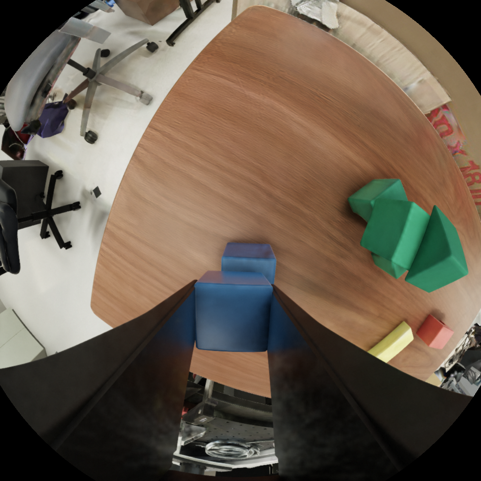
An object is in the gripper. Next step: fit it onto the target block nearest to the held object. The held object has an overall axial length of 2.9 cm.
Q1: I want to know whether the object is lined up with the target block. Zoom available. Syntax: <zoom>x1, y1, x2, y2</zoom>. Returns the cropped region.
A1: <zoom>100, 150, 350, 400</zoom>
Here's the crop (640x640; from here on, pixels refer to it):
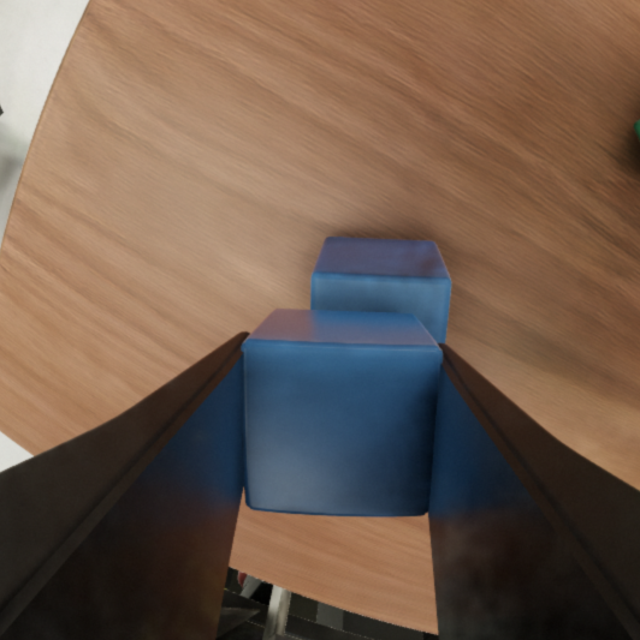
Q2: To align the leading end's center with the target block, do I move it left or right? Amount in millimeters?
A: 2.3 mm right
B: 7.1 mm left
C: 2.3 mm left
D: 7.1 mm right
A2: D
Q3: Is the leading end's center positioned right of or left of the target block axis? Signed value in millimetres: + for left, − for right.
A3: 7.1
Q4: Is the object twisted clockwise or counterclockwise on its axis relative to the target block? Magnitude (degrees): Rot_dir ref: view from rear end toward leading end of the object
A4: 0 degrees
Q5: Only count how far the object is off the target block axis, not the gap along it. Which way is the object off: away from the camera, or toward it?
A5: toward
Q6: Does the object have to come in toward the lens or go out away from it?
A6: out
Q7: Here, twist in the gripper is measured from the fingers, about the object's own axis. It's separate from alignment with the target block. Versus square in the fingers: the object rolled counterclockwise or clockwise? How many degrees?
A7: Counterclockwise, 1 degree
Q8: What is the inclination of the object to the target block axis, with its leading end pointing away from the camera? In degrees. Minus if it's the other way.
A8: 14
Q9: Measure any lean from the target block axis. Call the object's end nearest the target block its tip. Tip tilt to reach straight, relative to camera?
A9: 14° toward the camera.
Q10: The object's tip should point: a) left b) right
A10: b
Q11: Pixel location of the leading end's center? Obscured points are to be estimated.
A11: (341, 379)
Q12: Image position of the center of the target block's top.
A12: (374, 403)
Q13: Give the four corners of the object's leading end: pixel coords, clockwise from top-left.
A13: (271, 307), (416, 312), (408, 443), (271, 439)
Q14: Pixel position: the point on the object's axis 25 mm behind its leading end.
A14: (339, 427)
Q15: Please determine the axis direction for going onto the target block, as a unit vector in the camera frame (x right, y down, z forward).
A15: [0.03, -0.25, 0.97]
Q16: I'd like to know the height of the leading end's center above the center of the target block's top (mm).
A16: 6.4 mm
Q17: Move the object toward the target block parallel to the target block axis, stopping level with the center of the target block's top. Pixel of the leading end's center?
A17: (343, 363)
